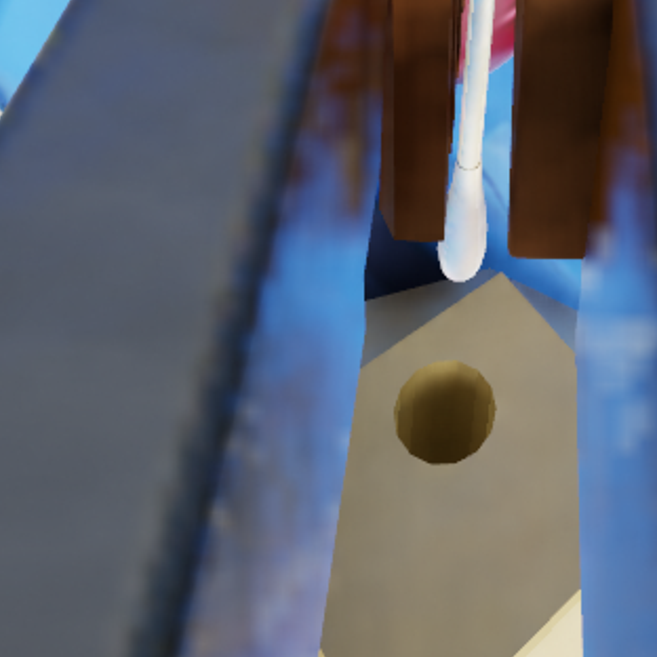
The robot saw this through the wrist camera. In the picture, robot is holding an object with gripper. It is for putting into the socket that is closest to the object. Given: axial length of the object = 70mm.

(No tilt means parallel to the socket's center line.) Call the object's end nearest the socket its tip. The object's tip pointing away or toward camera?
away

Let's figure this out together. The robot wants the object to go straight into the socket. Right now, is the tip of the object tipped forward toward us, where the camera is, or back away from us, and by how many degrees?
Back away from us, 7 degrees.

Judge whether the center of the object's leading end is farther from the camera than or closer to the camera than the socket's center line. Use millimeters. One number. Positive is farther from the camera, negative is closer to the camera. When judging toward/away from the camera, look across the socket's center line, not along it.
-1.7

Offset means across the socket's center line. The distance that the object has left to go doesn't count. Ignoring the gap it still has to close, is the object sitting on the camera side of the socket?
Yes
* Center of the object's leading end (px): (459, 269)
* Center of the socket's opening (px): (445, 410)
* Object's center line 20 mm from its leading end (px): (471, 118)
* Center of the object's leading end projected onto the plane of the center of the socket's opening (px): (445, 427)
